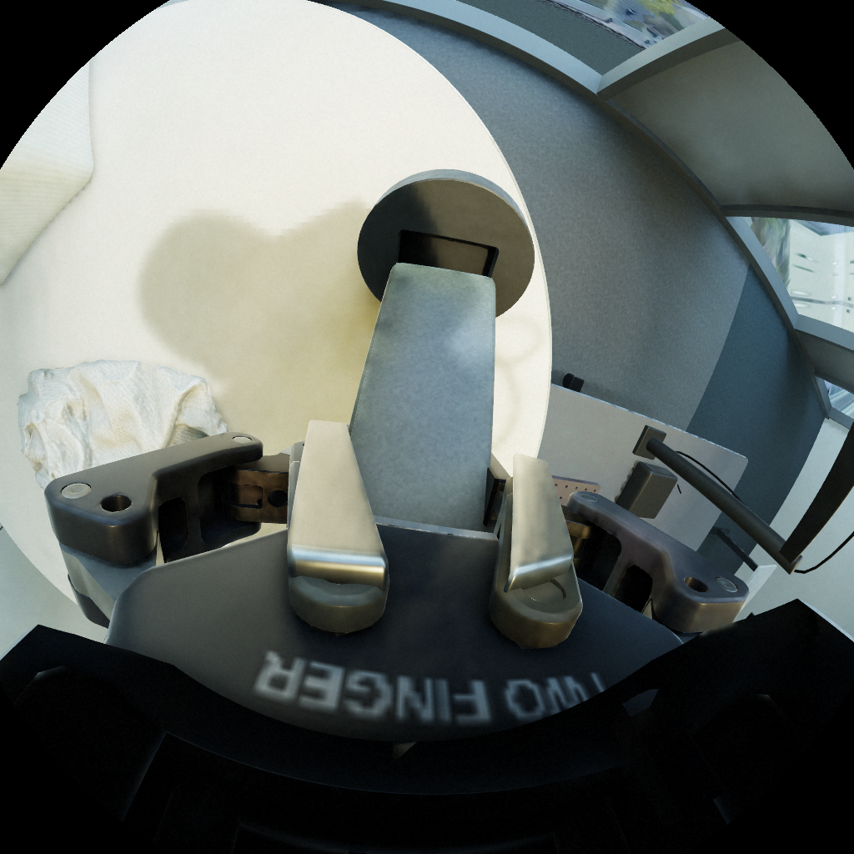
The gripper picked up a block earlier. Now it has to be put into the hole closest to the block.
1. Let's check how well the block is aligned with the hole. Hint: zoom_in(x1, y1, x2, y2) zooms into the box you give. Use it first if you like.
zoom_in(270, 180, 680, 590)
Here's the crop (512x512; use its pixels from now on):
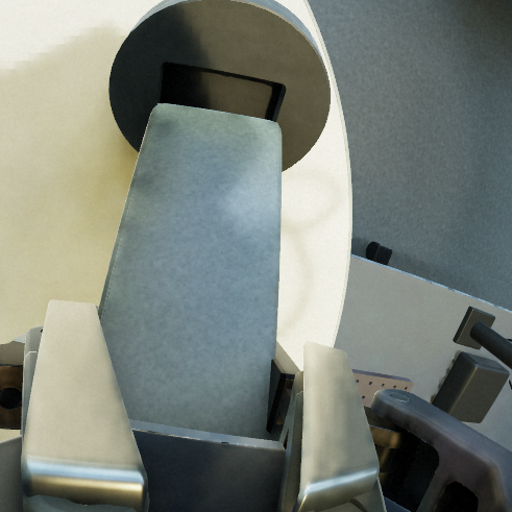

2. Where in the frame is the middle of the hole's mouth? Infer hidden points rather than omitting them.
(218, 103)

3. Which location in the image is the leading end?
(214, 135)

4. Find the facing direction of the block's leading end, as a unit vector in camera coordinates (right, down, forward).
[0.12, -0.90, 0.42]

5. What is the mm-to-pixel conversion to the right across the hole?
2.4

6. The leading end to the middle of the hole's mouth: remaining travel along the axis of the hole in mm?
13.8 mm

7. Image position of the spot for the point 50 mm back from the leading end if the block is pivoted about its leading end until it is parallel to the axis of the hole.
(203, 221)

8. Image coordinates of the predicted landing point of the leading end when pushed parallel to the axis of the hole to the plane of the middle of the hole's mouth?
(216, 118)

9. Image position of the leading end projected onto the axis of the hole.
(216, 119)

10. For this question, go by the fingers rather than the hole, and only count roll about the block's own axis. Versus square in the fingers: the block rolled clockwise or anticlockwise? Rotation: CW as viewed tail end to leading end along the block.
Anticlockwise

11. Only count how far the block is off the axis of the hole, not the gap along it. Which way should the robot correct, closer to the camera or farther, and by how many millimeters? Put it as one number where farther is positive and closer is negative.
-7.8 mm

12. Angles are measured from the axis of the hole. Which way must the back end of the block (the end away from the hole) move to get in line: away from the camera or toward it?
Toward it

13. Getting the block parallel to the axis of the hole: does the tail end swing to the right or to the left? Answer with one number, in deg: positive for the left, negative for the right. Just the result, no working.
-0.7

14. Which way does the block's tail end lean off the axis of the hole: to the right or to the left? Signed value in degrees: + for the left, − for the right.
0.7

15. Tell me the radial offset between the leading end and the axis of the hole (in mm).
7.8 mm

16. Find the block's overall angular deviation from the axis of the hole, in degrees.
8.4 degrees
